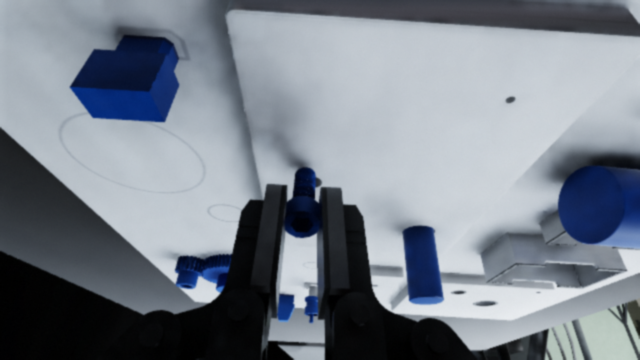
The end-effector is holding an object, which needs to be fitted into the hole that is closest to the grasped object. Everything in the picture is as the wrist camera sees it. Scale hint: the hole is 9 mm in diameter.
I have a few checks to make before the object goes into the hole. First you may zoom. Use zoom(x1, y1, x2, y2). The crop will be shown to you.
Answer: zoom(230, 120, 390, 280)
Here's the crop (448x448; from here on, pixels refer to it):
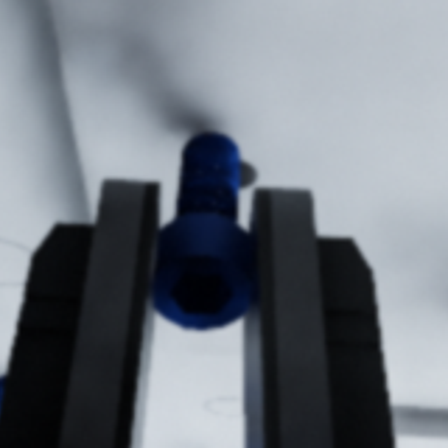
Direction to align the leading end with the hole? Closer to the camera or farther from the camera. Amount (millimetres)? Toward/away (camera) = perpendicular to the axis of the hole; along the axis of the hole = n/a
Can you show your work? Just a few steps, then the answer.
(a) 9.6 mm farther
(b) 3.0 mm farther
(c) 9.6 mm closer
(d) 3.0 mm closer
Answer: Leading end at (211, 154), hole at (227, 174)
Gap along the axis ≈ 2.9 mm
Pushed straight in, it lands at (212, 138)
Its miss has a component of 35.6 px closer to the camera
Scale that way ≈ 3.7 px/mm
Offset = 35.6 / 3.7 = 9.6 mm
Answer: a
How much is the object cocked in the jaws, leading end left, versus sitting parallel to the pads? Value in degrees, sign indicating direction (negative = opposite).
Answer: -2
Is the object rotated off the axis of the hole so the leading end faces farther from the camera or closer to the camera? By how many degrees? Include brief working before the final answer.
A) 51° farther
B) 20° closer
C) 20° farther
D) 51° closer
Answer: If it were straight, the object would be seen about 57° from end-on
It's seen about 37° from end-on
Its rear end leans 57 - 37 = 20° closer to the camera, so its leading end points farther from the camera
Answer: C
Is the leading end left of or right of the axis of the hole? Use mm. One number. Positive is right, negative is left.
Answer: -2.6
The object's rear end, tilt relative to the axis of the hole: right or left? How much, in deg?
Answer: Right, 1°
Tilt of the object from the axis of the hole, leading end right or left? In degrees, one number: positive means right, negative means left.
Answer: -1
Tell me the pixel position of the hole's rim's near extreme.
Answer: (228, 158)
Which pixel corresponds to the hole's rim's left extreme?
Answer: (197, 172)
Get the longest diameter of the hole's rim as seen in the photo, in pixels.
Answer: 58 px
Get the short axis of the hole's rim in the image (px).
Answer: 31 px
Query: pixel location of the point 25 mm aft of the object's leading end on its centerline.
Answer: (202, 277)
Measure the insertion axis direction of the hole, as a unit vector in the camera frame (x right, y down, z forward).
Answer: [0.05, -0.84, 0.54]
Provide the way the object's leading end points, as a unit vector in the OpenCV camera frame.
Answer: [0.01, -0.61, 0.79]
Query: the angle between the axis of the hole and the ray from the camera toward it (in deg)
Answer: 58°
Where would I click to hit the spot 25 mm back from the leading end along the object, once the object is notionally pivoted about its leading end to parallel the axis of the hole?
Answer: (197, 316)
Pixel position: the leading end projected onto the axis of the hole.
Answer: (226, 190)
